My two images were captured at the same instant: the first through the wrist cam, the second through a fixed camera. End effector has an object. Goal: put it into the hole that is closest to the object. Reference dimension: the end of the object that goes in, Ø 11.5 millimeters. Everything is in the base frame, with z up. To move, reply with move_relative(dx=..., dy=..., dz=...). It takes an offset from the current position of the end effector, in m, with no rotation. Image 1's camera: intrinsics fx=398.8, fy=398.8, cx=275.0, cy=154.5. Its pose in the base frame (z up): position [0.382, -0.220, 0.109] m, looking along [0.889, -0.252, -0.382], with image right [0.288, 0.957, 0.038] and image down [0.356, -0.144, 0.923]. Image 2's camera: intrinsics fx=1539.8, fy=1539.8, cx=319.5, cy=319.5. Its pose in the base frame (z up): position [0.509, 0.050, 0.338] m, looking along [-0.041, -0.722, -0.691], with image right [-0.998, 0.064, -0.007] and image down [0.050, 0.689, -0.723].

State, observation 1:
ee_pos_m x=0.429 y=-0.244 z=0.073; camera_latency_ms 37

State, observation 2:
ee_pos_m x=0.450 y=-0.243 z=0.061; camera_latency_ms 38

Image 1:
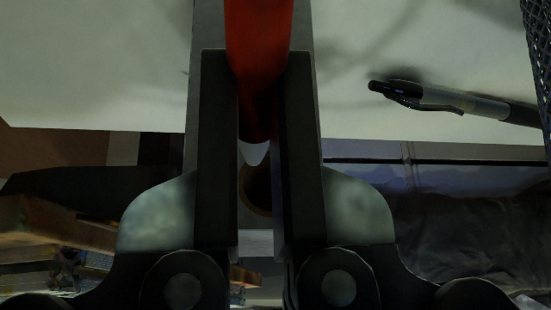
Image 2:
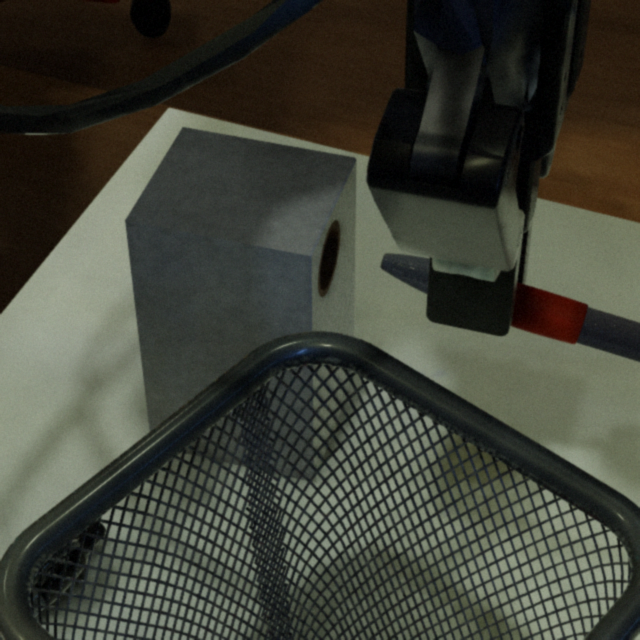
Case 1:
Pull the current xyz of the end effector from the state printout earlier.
x=0.450 y=-0.243 z=0.061
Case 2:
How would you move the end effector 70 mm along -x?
move_relative(dx=-0.070, dy=0.000, dz=0.000)
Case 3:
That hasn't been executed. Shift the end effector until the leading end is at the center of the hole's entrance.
move_relative(dx=0.014, dy=0.001, dz=0.002)
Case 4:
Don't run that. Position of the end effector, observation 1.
x=0.429 y=-0.244 z=0.073
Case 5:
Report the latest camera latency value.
38 ms
